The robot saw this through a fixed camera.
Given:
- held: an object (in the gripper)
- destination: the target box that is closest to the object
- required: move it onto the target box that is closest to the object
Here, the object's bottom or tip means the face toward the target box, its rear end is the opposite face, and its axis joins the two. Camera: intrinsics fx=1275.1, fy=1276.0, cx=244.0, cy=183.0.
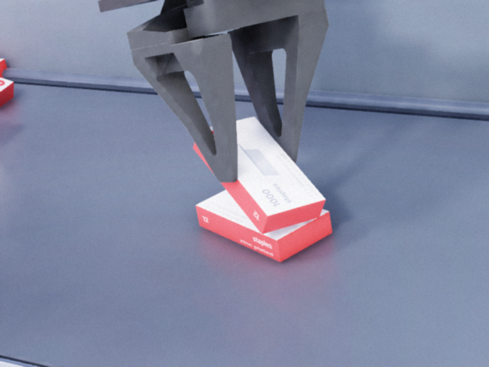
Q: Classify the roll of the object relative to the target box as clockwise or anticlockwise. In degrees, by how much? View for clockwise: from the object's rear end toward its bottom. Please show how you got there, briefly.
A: Across its bottom, its midline runs from (226, 190) to (283, 174)
Matched to the target box, that would run from (228, 192) to (281, 172)
So it's rolled about 6° clockwise
=> 6° clockwise
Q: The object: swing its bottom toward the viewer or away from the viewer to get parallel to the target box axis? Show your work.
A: Bottom at (255, 182)
10 mm back along its center line: (259, 168)
If it were straight, that would be at (252, 165)
The difference has a component of 2.4 px toward the viewer
At about 0.84 px/mm, that's 2.4 / 0.84 = 2.9 mm
Its rear end leans asin(2.9 / 10) = 17° that way, so its bottom points away from the viewer
=> toward
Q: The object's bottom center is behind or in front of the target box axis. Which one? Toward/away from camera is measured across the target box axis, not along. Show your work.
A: Bottom at (255, 182), target box at (260, 207)
Gap along the axis ≈ 17.2 mm
Pushed straight on, it lands at (260, 211)
Its miss has a component of 3.9 px toward the viewer
Scale that way ≈ 0.88 px/mm
Offset = 3.9 / 0.88 = 4.4 mm
=> in front
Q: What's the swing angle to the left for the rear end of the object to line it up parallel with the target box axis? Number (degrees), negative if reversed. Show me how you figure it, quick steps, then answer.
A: Bottom at (255, 182)
10 mm back along its center line: (259, 168)
If it were straight, that would be at (252, 165)
The difference has a component of 6.8 px to the right
At about 1.97 px/mm, that's 6.8 / 1.97 = 3.5 mm
Its rear end leans asin(3.5 / 10) = 20° that way, so its bottom points to the left
=> 20
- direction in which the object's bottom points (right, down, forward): [-0.22, 0.73, 0.65]
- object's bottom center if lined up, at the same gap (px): (255, 178)
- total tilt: 26°
